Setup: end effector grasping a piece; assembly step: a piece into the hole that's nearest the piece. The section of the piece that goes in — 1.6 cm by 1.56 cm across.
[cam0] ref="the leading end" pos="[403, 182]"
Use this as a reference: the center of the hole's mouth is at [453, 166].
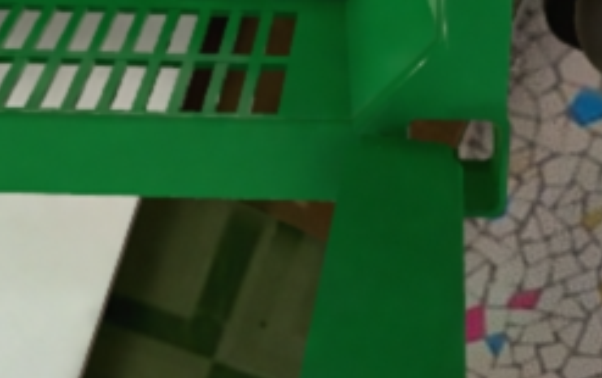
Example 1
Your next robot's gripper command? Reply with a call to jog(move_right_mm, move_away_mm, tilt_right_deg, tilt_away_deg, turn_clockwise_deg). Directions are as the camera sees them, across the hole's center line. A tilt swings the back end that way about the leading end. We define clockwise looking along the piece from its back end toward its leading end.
jog(8.7, -2.3, 1, 1, -5)
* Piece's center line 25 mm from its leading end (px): [397, 239]
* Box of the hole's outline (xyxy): [406, 118, 502, 211]
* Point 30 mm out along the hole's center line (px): [455, 235]
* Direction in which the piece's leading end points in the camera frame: [0.00, -0.55, 0.83]
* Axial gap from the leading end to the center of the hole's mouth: 2.4 mm
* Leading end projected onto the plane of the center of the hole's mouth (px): [403, 177]
